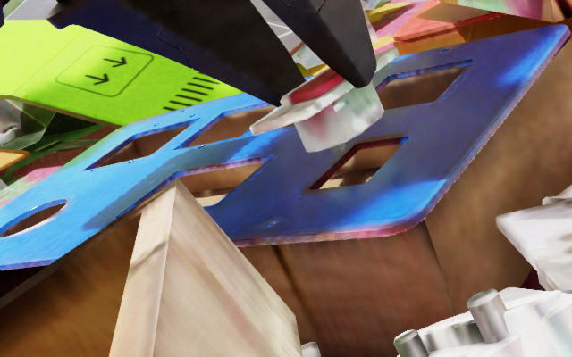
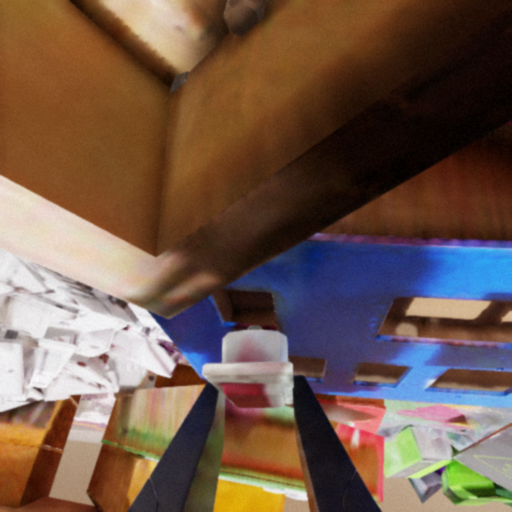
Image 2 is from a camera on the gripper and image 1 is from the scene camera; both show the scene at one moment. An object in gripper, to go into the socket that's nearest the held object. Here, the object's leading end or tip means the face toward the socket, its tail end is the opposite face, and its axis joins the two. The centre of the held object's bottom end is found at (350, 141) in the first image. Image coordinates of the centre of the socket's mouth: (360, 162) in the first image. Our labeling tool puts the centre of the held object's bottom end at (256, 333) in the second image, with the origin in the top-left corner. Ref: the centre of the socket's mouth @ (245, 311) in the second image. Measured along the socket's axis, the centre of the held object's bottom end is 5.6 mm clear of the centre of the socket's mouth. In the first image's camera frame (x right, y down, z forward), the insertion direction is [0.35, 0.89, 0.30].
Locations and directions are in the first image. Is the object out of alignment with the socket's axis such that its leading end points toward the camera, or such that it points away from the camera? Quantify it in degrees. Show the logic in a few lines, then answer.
Leading end at (350, 141)
20 mm back along its center line: (324, 82)
If it were straight, that would be at (328, 81)
The difference has a component of 1.6 px away from the camera
At about 0.74 px/mm, that's 1.6 / 0.74 = 2.2 mm
Its tail end leans asin(2.2 / 20) = 6° that way, so its leading end points toward the camera
Answer: Toward, 6°
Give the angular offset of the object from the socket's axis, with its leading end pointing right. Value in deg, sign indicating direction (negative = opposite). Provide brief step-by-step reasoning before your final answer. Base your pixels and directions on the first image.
Leading end at (350, 141)
20 mm back along its center line: (324, 82)
If it were straight, that would be at (328, 81)
The difference has a component of 4.6 px left
At about 3.34 px/mm, that's 4.6 / 3.34 = 1.4 mm
Its tail end leans asin(1.4 / 20) = 4° that way, so its leading end points right
Answer: 4
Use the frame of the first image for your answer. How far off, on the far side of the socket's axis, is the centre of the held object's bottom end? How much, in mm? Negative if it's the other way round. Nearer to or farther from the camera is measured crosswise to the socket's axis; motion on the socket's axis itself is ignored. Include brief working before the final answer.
The first image: leading end at (350, 141), socket at (360, 162)
The second image: leading end at (256, 333), socket at (245, 311)
Let g be the gap along the axis, d the offset away from the first image's camera, and s the offset to the right in the first image
s ≈ -0.8 mm
In the first image it looks 7.2 mm out along the axis: 0.95 g + 0.31 d = 7.2
In the second image it looks 4.8 mm across the axis (right is positive): 0.69 d - 0.72 s = 4.8
Solving: g = 5.6 mm, d = 6.1 mm
Answer: 6.1
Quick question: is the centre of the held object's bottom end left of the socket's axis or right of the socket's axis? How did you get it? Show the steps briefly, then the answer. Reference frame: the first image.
Leading end at (350, 141), socket at (360, 162)
Gap along the axis ≈ 5.6 mm
Pushed straight in, it lands at (356, 157)
Its miss has a component of 2.6 px left
Scale that way ≈ 3.29 px/mm
Offset = 2.6 / 3.29 = 0.8 mm
Answer: Left
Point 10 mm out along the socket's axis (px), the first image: (350, 132)
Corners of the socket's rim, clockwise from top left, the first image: (307, 190), (356, 144), (411, 136), (365, 183)
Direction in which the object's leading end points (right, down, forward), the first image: [0.41, 0.89, 0.19]
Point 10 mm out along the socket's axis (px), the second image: (241, 340)
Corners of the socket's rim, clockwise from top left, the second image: (206, 288), (272, 292), (277, 330), (223, 326)
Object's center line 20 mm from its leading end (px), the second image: (257, 395)
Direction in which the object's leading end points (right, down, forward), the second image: [-0.01, -0.88, 0.47]
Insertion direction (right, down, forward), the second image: [0.11, -0.86, 0.50]
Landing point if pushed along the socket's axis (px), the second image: (258, 317)
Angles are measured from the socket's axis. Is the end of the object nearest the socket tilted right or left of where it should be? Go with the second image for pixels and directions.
left
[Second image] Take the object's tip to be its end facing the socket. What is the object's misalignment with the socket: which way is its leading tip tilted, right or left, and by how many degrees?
Left, 7 degrees
